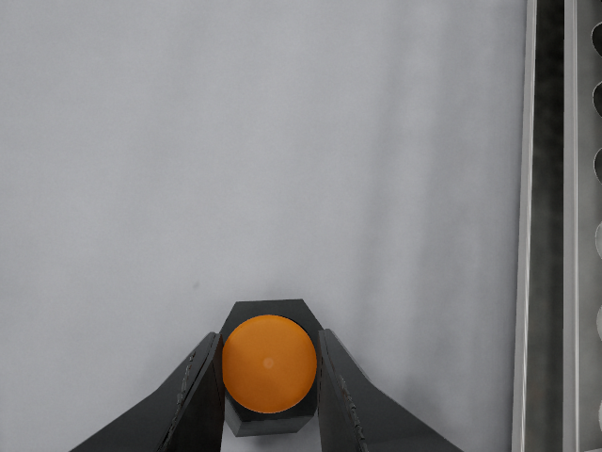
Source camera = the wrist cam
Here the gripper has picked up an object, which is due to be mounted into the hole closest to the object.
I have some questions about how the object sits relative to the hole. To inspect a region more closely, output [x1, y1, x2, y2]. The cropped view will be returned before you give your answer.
[150, 242, 360, 452]
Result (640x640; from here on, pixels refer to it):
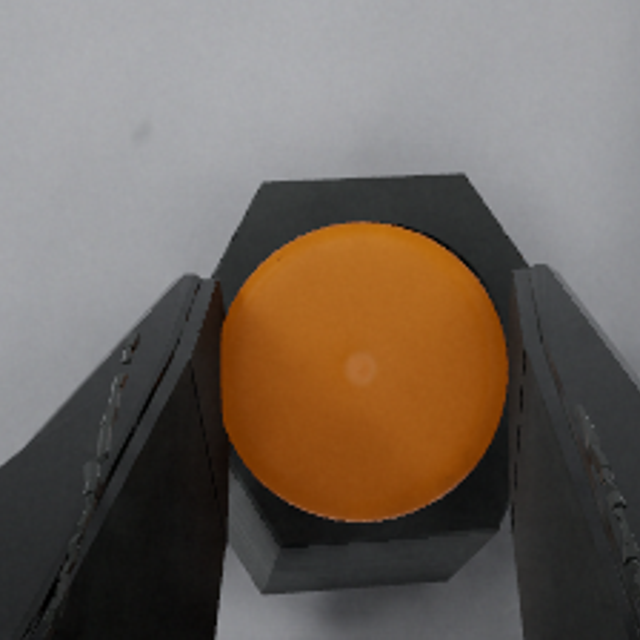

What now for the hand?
Swing the object's top 8° right and 10° up in the image, pivoting on its lower end. Shift the object 2.1 mm right and 5.2 mm up in the image. Then slide it straight in.
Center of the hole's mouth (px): (377, 350)
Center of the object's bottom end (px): (367, 374)
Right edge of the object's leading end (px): (507, 377)
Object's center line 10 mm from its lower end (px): (360, 369)
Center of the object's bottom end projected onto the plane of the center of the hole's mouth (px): (350, 413)
